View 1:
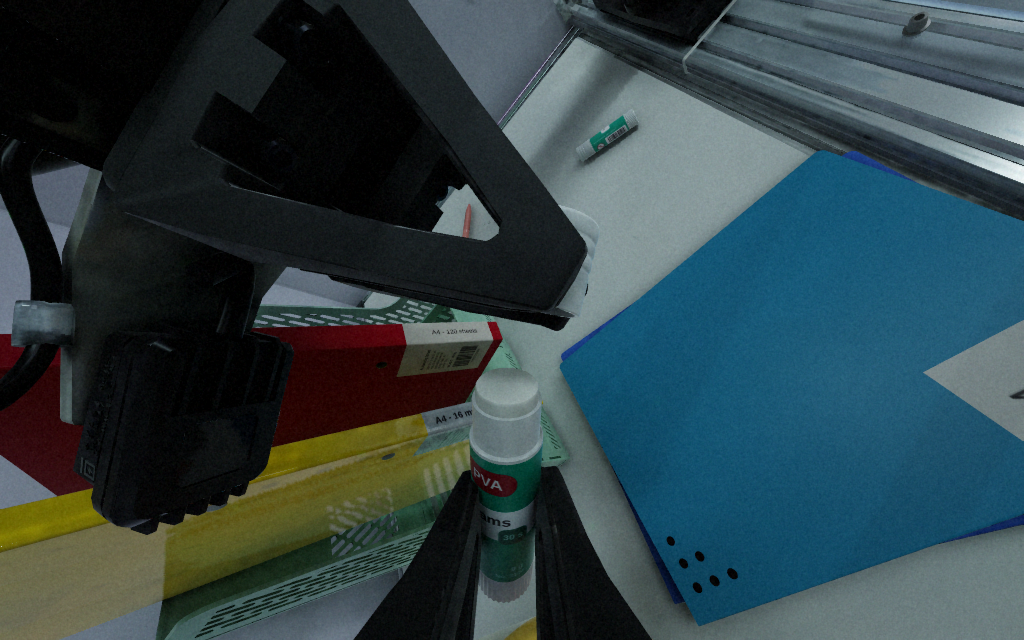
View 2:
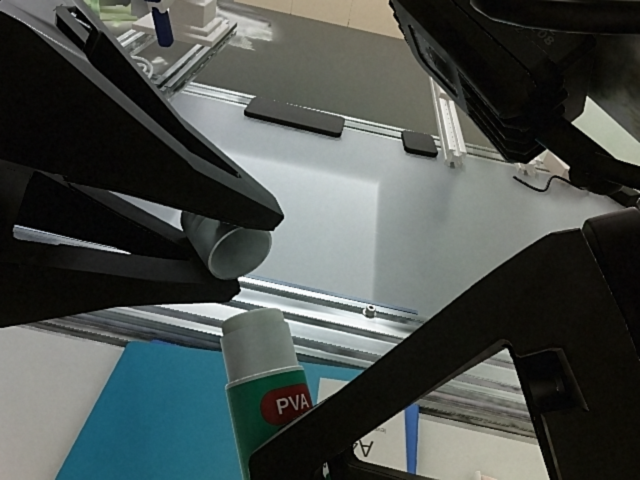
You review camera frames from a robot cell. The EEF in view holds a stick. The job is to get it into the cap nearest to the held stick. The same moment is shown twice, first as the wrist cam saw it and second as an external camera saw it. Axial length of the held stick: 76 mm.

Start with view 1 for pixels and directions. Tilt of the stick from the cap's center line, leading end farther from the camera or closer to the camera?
closer
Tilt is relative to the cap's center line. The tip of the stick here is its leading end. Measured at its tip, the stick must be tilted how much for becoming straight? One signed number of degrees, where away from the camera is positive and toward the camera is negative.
+28°
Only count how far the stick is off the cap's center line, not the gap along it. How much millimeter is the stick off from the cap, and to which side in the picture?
2.2 mm to the left
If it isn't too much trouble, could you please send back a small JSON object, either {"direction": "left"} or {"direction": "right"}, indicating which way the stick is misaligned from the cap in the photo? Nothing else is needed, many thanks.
{"direction": "left"}
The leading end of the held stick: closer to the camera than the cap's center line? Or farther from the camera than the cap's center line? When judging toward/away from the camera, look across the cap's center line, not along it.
farther
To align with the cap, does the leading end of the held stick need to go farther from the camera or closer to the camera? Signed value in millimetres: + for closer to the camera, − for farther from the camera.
6.9
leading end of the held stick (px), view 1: (507, 383)
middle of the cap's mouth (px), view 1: (535, 307)
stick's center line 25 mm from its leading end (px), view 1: (505, 459)
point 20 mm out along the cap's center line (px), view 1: (514, 394)
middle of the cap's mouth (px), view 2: (241, 252)
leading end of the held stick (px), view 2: (251, 316)
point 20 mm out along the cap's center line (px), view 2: (276, 301)
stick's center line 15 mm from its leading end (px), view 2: (264, 375)
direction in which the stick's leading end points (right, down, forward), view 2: [-0.25, -0.92, 0.31]
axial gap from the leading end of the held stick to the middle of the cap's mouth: 19.0 mm
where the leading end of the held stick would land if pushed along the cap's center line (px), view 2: (219, 268)
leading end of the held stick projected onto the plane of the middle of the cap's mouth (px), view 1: (525, 307)
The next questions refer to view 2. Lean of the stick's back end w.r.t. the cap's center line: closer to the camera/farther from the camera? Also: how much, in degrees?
21 deg farther
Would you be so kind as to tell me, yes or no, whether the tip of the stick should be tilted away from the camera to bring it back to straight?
Yes
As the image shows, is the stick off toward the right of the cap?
No
